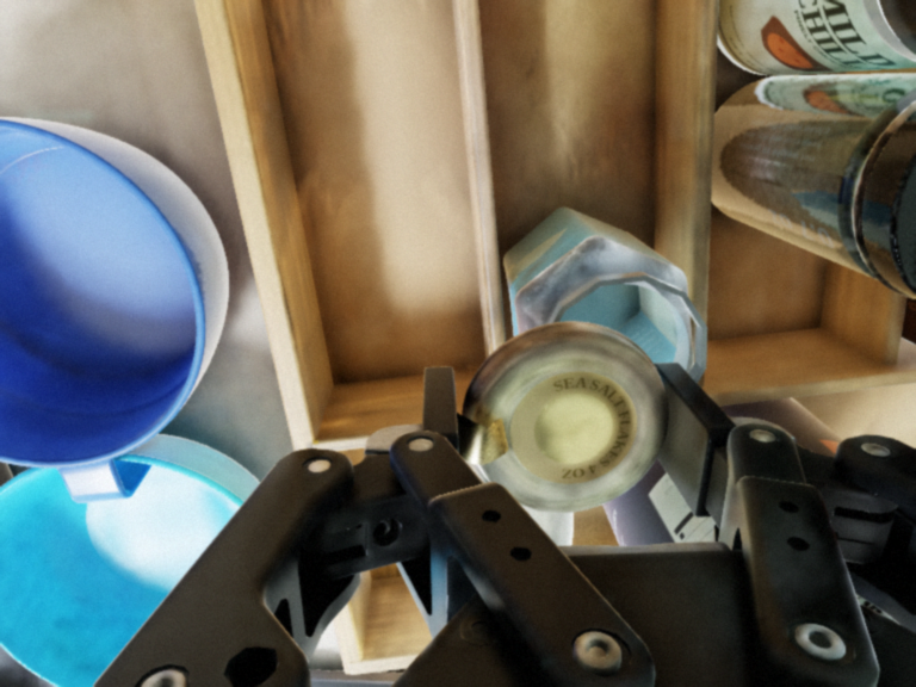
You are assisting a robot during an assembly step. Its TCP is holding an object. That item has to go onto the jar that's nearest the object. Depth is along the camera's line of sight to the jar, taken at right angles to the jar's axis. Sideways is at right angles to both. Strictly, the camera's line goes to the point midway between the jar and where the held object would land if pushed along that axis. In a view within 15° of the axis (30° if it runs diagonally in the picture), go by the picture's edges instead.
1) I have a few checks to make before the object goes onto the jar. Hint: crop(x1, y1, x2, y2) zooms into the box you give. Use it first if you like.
crop(350, 50, 880, 580)
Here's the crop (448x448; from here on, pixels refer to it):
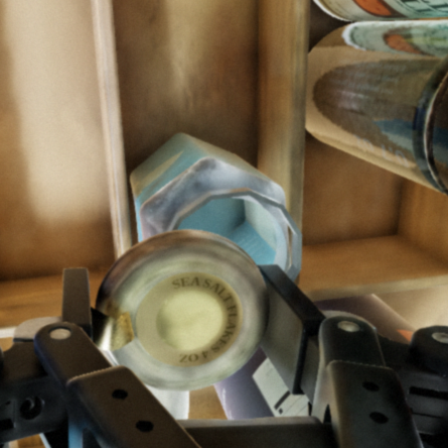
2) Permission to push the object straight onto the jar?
No. Move the object 0.0204 m right. Then push it straight on.
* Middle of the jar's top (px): [231, 260]
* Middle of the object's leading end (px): [180, 309]
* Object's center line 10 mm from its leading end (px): [187, 327]
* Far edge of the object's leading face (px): [217, 371]
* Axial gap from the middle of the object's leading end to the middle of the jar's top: 0.0117 m
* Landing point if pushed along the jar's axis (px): [172, 292]
